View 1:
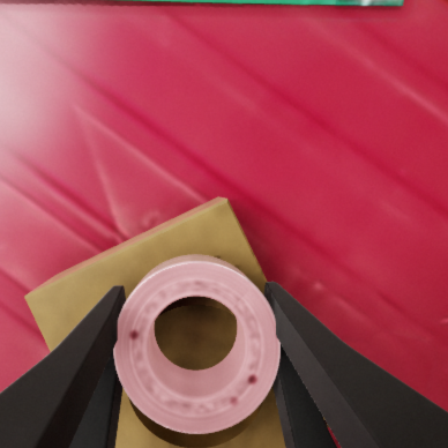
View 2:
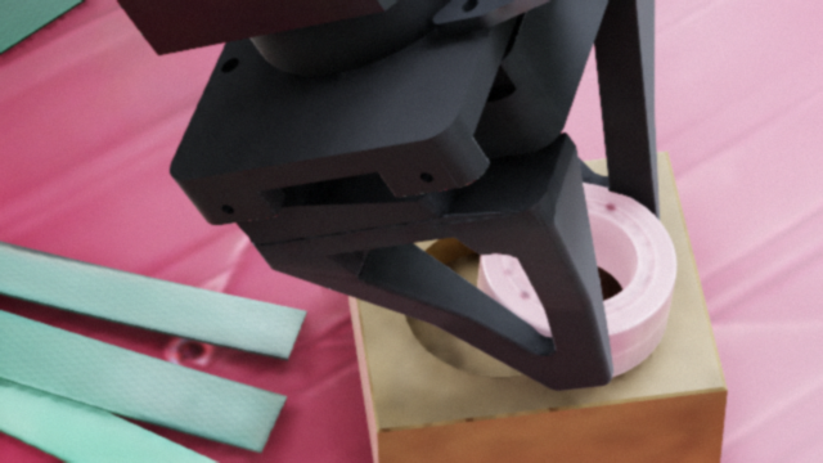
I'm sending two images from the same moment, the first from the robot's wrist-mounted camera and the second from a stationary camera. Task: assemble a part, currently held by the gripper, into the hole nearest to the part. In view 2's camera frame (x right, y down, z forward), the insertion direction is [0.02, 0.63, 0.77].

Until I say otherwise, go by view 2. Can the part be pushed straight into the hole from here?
No. Tilt the part's rear end 4.2 deg left, pivoting on its leading end. Shift the part 15.4 mm left and 3.8 mm away from the camera. Then slide it straight in.
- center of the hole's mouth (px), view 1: (196, 376)
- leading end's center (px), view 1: (195, 326)
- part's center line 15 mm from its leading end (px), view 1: (196, 344)
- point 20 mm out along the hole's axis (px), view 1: (200, 417)
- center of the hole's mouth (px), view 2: (500, 297)
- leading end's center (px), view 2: (571, 304)
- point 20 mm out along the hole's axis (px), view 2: (500, 239)
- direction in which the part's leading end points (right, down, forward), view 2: [-0.05, 0.63, 0.78]
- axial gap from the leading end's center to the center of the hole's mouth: 2.9 mm
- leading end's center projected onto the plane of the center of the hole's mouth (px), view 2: (571, 313)
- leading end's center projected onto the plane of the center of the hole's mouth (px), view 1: (195, 323)
